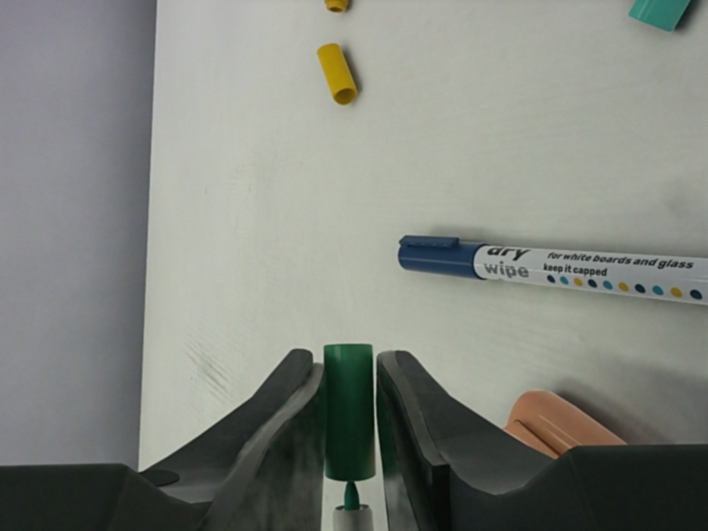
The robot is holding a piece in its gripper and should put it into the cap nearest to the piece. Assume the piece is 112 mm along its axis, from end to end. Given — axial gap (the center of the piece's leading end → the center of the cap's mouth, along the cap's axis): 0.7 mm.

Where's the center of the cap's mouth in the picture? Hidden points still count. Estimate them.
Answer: (350, 477)
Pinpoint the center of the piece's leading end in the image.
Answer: (350, 479)
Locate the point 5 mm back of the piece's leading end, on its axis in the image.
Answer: (351, 502)
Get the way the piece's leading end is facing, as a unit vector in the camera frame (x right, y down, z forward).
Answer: [-0.06, -0.98, 0.20]
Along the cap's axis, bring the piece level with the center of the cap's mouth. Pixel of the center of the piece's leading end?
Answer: (350, 476)
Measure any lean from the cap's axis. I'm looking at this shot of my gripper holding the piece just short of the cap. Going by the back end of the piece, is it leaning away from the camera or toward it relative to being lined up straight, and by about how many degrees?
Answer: Toward the camera, 2.1°
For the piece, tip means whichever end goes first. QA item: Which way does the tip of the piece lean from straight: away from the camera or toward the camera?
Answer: The tip leans 2.1° away from the camera.
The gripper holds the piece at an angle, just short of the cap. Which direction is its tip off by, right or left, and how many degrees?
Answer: Left, 2.5 degrees
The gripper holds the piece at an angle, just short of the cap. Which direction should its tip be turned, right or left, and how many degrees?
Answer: Right, 2.5 degrees
